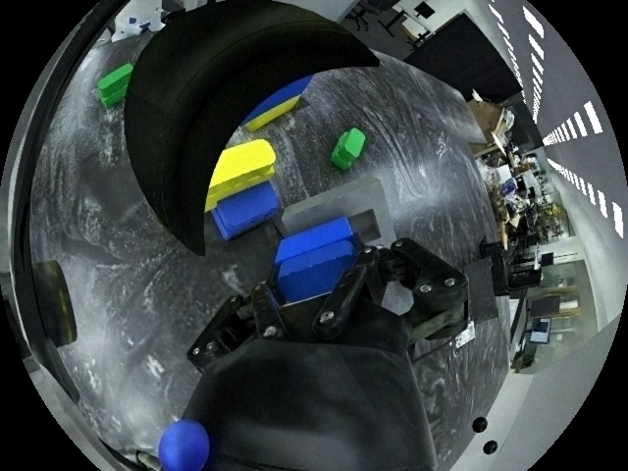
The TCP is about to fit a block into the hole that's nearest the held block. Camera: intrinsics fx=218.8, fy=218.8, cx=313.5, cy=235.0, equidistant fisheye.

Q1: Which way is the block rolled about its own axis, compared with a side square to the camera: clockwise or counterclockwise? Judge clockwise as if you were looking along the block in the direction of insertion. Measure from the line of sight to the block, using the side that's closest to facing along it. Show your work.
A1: Across its leading end, its midline runs from (287, 254) to (351, 231)
Square to the camera, that would run from (284, 244) to (352, 241)
So it's rolled about 19° counterclockwise
Answer: counterclockwise
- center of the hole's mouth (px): (346, 234)
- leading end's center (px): (318, 242)
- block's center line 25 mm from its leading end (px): (319, 256)
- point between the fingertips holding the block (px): (319, 254)
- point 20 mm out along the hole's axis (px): (349, 244)
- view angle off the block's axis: 27 deg
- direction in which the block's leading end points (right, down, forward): [0.00, -0.43, 0.90]
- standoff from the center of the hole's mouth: 8.7 mm
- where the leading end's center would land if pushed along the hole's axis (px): (318, 238)
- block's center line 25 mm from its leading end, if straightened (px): (319, 256)
